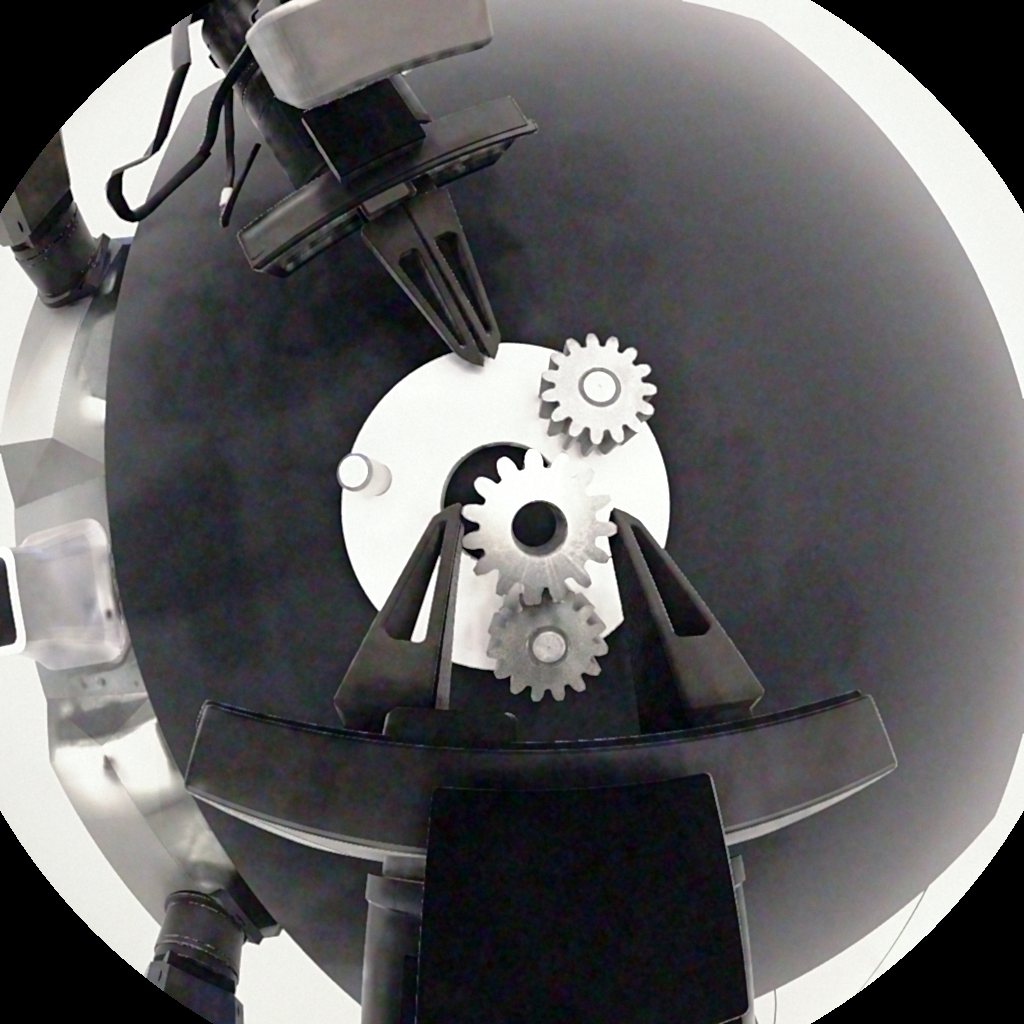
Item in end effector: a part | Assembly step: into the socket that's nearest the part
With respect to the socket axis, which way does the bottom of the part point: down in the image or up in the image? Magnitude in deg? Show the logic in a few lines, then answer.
Bottom at (533, 524)
20 mm back along its center line: (537, 527)
If it were straight, that would be at (535, 523)
The difference has a component of 3.2 px down in the image
At about 3.57 px/mm, that's 3.2 / 3.57 = 0.9 mm
Its rear end leans asin(0.9 / 20) = 3° that way, so its bottom points up in the image
So: 3° up
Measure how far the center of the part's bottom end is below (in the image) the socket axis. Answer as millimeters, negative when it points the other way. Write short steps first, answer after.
Bottom at (533, 524), socket at (502, 503)
Gap along the axis ≈ 26.7 mm
Pushed straight in, it lands at (531, 524)
Its miss has a component of 21.3 px down in the image
Scale that way ≈ 2.54 px/mm
Offset = 21.3 / 2.54 = 8.4 mm
So: 8.4
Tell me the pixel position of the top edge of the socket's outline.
(502, 440)
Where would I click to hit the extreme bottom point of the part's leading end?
(533, 587)
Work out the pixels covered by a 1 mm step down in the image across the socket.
2.5
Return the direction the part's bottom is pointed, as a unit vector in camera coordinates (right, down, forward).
[-0.01, -0.01, 1.00]
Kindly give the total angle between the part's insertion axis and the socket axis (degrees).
3
